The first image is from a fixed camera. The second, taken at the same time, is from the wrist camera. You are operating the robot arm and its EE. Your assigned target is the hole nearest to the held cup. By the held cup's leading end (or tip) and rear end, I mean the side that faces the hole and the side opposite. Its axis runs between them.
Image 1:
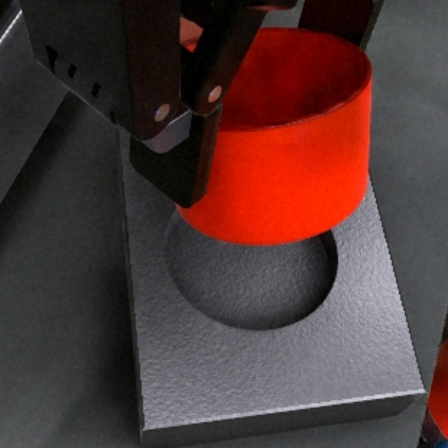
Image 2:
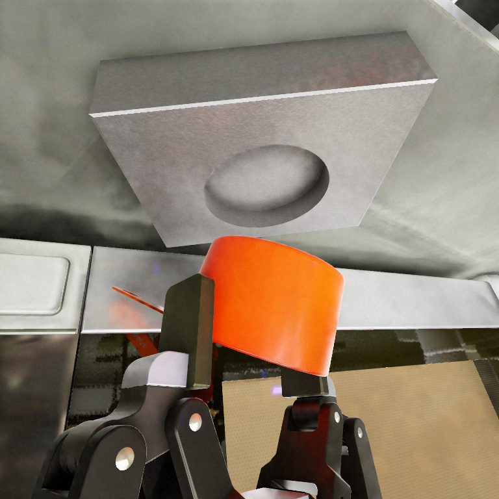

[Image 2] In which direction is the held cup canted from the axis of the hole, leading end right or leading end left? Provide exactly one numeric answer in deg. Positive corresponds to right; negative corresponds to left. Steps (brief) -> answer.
Leading end at (277, 261)
30 mm back along its center line: (257, 326)
If it were straight, that would be at (288, 327)
The difference has a component of 31.6 px left
At about 2.4 px/mm, that's 31.6 / 2.4 = 13.2 mm
Its rear end leans asin(13.2 / 30) = 26° that way, so its leading end points right
Answer: 26
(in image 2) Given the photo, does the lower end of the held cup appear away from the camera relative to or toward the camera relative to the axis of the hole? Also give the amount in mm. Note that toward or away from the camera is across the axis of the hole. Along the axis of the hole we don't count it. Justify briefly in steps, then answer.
Image 2: leading end at (277, 261), hole at (266, 193)
Image 1: leading end at (272, 189), hole at (253, 249)
Let g be the gap along the axis, d the offset away from image 2's camera, and s the offset to the right in image 2
s ≈ -0.5 mm
In image 2 it looks 30.6 mm out along the axis: 0.79 g + 0.62 d = 30.6
In image 1 it looks 0.0 mm across the axis (right is positive): -0.86 d + 0.51 s = 0.0
Solving: g = 39.0 mm, d = -0.3 mm
Answer: 0.3 mm toward
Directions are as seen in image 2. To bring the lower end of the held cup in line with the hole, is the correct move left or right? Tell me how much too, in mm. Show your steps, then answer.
Leading end at (277, 261), hole at (266, 193)
Gap along the axis ≈ 39.0 mm
Pushed straight in, it lands at (265, 193)
Its miss has a component of 1.0 px left
Scale that way ≈ 1.95 px/mm
Offset = 1.0 / 1.95 = 0.5 mm
Answer: 0.5 mm right
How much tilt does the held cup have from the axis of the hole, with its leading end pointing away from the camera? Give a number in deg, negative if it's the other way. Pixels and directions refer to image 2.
-10
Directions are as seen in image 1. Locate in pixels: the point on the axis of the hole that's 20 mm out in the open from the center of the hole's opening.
(262, 221)
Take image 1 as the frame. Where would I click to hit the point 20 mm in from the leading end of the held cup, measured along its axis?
(264, 133)
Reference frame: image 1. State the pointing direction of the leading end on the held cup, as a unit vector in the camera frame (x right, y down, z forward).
[0.04, 0.74, 0.67]
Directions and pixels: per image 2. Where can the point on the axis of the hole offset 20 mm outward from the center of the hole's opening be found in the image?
(272, 226)
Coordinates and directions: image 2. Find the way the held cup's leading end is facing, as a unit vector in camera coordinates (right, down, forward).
[0.31, -0.92, 0.24]
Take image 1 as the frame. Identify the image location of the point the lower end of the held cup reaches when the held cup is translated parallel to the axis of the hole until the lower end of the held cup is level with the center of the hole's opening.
(254, 248)
